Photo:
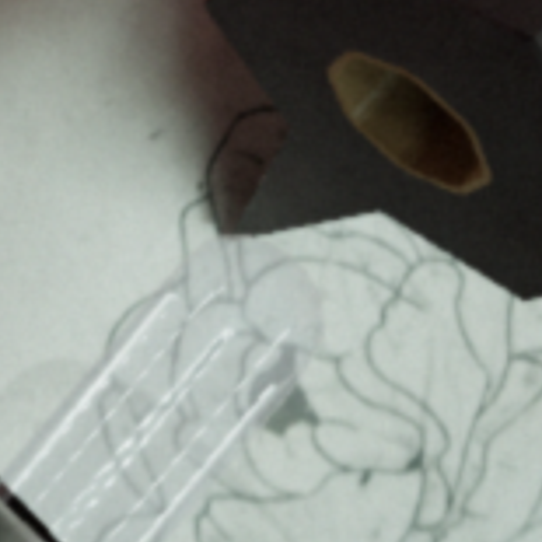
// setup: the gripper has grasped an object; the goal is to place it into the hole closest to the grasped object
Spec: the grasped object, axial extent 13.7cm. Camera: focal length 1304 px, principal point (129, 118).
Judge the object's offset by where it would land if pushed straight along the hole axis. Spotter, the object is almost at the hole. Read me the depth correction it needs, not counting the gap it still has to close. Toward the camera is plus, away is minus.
+6.3 mm
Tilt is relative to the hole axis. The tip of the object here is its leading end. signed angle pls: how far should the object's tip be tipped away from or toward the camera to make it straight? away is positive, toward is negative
+12°
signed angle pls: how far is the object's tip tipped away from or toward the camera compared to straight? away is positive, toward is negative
-12°
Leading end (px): (290, 258)
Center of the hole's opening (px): (406, 124)
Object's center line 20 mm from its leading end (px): (173, 397)
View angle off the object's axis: 86°
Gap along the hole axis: 18.5 mm
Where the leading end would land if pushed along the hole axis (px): (392, 141)
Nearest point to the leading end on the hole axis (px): (300, 245)
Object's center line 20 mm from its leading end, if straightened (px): (172, 393)
